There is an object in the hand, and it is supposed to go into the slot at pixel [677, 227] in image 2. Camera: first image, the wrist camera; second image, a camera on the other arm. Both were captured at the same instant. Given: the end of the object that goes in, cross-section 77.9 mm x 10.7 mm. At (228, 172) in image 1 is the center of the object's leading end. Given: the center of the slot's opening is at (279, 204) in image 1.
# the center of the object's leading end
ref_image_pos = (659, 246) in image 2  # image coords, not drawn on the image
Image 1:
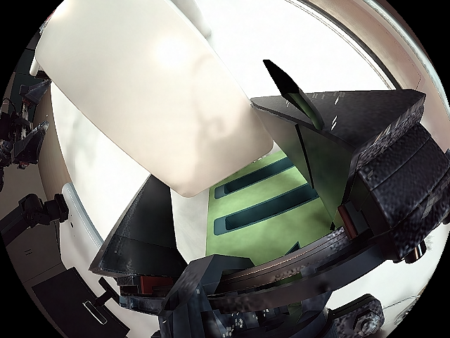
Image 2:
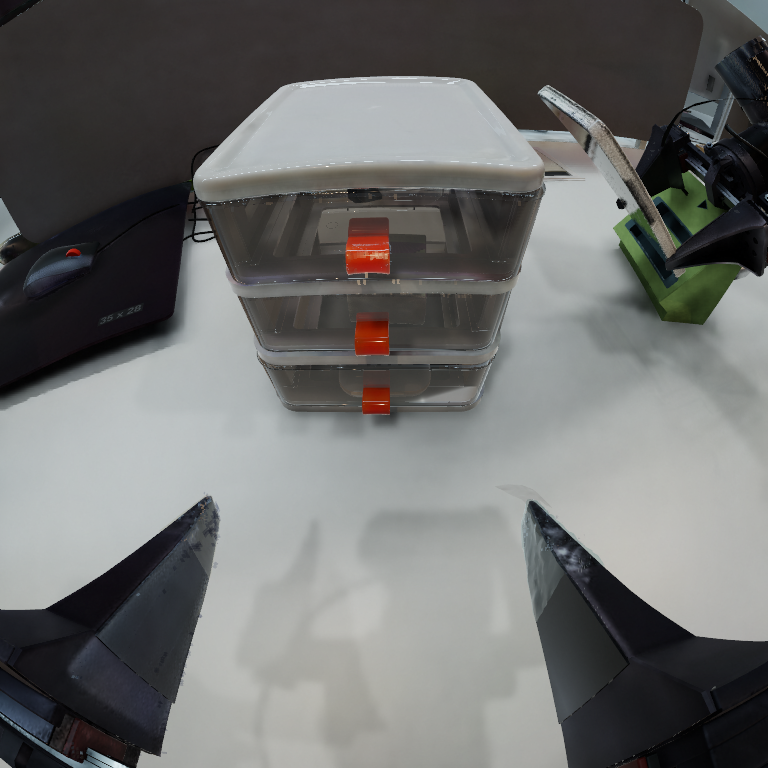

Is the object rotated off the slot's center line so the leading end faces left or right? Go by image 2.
Left
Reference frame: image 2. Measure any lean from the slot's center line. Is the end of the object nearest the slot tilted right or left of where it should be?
left
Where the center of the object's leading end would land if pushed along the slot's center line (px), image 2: (669, 259)
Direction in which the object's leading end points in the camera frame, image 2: [0.79, 0.27, 0.55]
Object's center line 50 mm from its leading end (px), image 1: (178, 122)
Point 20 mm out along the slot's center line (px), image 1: (270, 184)
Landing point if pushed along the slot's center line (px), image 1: (240, 192)
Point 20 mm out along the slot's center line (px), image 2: (668, 214)
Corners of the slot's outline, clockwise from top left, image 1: (225, 217), (328, 174), (337, 186), (225, 231)
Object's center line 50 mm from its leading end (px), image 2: (640, 212)
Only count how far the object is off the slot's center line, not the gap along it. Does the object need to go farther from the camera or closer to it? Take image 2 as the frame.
Farther from the camera, by 26 mm.
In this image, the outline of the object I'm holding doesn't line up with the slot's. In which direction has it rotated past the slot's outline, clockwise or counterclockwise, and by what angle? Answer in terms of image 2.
Counterclockwise, 2°.
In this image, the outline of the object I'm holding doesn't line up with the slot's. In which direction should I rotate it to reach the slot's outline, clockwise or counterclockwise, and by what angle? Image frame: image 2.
Clockwise, 2°.
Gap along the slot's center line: 22 mm
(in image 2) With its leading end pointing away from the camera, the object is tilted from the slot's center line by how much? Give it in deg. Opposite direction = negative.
6
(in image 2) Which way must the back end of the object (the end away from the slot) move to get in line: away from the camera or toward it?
Away from the camera
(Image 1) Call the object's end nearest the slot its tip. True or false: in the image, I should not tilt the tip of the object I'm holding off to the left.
False
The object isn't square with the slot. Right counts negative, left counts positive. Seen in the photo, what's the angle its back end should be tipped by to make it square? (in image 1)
-8°
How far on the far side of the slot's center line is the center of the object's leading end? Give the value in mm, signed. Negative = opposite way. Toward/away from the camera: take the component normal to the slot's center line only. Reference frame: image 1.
30
